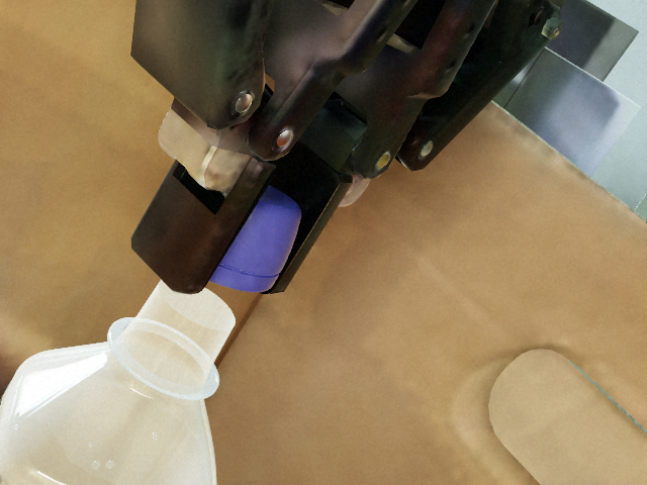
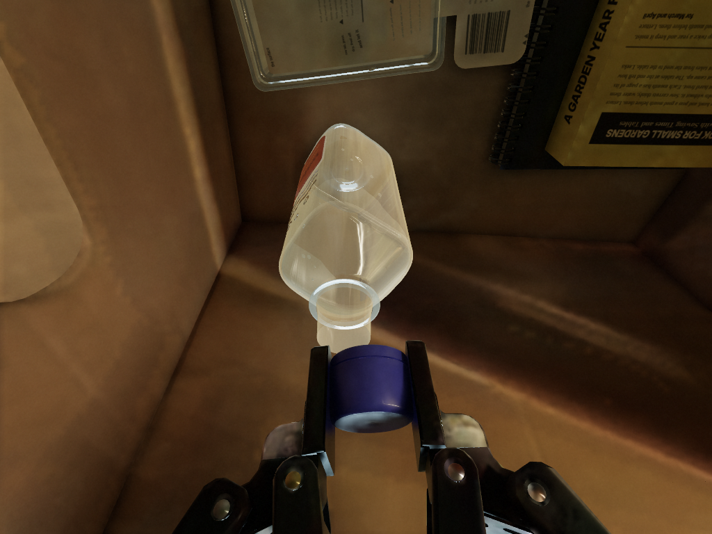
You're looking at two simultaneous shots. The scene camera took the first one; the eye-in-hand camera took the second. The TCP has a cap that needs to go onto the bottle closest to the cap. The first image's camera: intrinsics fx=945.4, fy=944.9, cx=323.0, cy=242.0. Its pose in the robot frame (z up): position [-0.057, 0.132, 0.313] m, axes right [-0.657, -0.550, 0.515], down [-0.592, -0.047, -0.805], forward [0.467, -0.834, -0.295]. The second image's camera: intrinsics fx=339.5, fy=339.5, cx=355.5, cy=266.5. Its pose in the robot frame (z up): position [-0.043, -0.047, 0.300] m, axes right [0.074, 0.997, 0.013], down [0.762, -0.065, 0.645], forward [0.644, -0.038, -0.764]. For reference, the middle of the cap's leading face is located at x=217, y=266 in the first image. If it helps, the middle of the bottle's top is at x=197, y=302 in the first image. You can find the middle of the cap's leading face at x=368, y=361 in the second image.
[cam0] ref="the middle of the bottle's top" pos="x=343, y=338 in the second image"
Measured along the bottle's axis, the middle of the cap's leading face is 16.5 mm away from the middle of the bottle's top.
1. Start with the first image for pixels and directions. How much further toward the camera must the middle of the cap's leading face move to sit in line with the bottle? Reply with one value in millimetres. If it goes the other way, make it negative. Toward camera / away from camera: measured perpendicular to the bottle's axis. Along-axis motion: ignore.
-12

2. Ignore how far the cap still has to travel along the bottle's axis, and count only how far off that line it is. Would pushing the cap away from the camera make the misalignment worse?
No

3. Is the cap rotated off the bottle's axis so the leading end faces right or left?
right

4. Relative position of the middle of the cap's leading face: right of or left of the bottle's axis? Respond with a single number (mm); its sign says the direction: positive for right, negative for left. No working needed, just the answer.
-1

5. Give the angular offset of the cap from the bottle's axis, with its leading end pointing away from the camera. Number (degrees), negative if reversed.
-6

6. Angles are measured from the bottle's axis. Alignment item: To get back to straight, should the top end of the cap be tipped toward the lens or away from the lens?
The top end should be tipped 6° toward the lens.
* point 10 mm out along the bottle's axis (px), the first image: x=215, y=272
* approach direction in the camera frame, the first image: [-0.52, 0.80, 0.29]
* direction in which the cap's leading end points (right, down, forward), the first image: [-0.39, 0.90, 0.21]
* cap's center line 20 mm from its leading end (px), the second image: x=372, y=417
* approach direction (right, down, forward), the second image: [-0.01, -0.64, 0.76]
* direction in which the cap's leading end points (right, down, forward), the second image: [-0.03, -0.77, 0.64]
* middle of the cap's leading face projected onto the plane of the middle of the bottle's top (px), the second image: x=367, y=327
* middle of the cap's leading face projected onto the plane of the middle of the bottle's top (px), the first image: x=185, y=318
